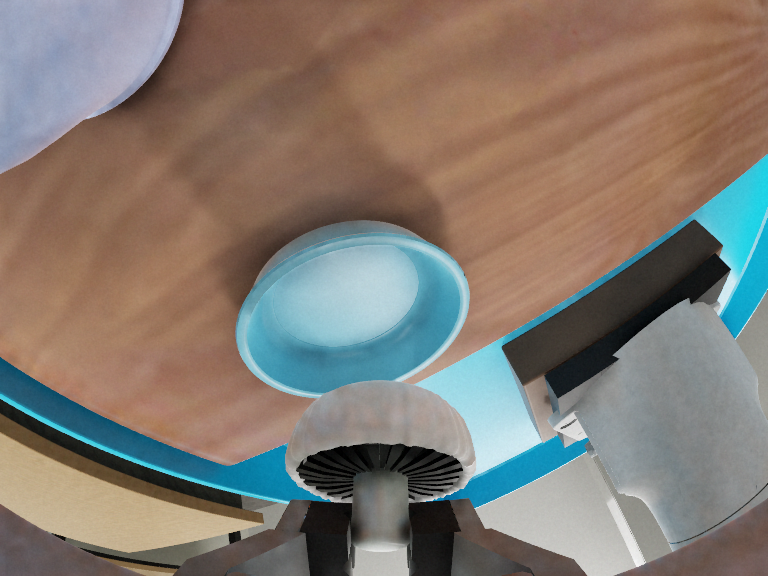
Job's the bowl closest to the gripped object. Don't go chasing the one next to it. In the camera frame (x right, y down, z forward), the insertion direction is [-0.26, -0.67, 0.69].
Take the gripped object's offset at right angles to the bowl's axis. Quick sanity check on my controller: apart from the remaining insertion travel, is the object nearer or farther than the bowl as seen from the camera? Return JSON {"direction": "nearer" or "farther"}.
{"direction": "farther"}

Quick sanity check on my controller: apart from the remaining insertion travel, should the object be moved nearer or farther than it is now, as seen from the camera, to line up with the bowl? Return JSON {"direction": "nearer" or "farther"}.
{"direction": "nearer"}

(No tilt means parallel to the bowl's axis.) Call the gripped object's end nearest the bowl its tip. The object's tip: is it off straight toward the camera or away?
Away, by 8°.

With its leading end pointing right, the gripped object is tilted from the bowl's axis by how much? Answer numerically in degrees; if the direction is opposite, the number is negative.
15

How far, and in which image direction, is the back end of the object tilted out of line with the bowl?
15° to the left
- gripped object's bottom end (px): [381, 416]
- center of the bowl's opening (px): [358, 336]
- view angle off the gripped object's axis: 59 deg
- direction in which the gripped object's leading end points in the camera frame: [0.00, -0.62, 0.78]
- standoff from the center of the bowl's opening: 0.0262 m
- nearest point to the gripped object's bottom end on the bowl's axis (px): [381, 411]
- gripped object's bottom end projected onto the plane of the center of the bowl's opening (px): [358, 341]
